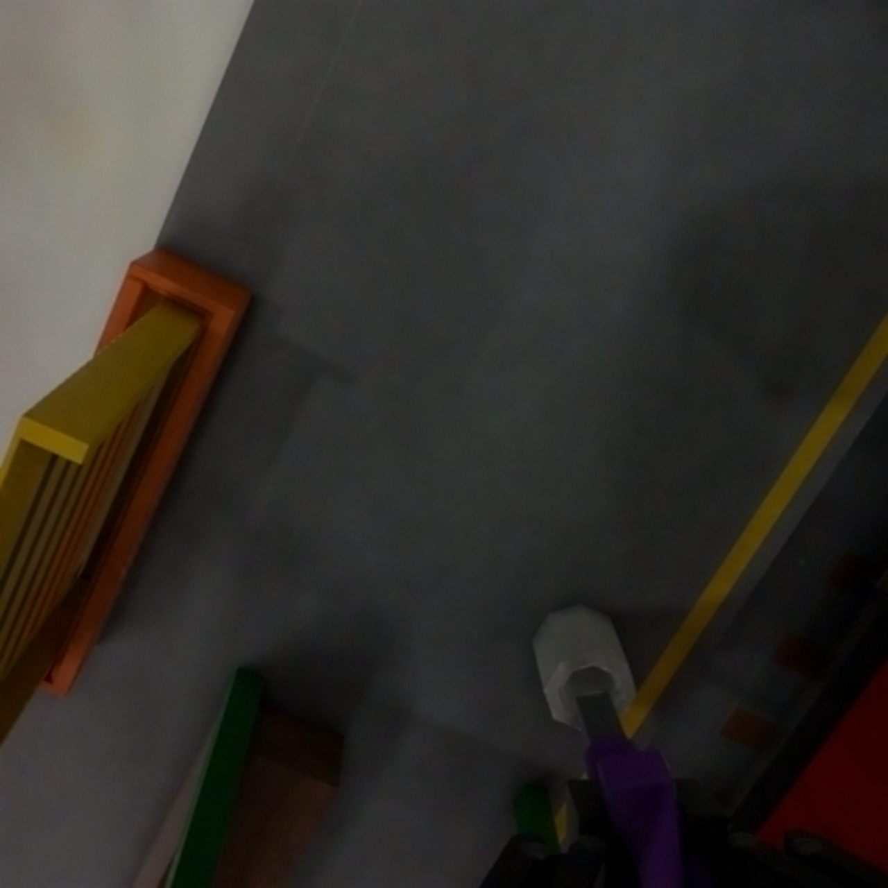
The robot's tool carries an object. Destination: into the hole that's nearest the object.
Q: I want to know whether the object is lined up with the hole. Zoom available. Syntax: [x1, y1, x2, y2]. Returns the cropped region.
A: [480, 610, 710, 840]
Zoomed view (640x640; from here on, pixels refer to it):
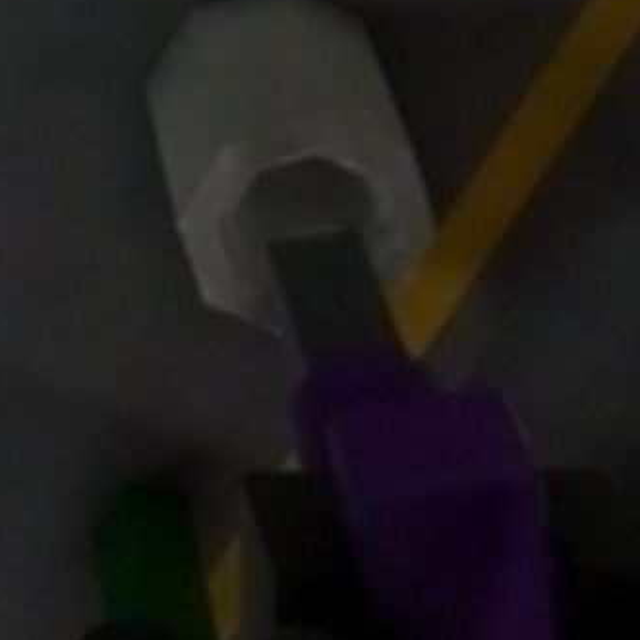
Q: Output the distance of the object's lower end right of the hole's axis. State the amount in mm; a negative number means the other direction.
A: -1
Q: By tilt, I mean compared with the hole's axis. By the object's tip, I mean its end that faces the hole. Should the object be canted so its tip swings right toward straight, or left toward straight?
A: Right
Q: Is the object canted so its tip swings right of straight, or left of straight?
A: Left
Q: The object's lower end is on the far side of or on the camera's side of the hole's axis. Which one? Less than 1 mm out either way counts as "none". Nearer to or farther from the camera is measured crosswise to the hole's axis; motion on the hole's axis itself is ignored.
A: Camera's side
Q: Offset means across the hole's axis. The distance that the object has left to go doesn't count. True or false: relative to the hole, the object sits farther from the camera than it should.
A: False
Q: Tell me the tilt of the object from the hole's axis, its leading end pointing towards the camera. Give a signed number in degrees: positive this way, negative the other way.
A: -5.5
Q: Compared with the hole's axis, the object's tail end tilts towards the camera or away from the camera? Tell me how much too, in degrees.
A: 5.5° towards
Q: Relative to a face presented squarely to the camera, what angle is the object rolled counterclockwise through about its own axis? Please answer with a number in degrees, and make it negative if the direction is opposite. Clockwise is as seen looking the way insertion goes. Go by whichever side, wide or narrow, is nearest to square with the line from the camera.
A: -10.7
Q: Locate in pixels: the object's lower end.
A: (310, 259)
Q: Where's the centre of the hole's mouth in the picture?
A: (308, 229)
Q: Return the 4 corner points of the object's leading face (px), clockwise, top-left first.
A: (266, 230), (344, 217), (354, 288), (276, 301)
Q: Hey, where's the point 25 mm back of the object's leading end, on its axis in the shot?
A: (369, 421)
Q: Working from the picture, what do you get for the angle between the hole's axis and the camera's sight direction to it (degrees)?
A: 35.4
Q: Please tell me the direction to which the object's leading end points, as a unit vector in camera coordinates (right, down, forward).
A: [-0.03, -0.23, 0.97]
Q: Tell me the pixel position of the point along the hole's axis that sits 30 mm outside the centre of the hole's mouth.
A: (375, 445)
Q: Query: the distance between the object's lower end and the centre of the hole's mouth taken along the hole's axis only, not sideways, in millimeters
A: 11
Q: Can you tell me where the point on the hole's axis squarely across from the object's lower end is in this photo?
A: (330, 301)
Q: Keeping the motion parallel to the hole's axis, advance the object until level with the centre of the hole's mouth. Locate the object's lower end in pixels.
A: (289, 189)
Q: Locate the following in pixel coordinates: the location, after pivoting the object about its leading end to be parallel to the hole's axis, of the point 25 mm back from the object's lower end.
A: (369, 449)
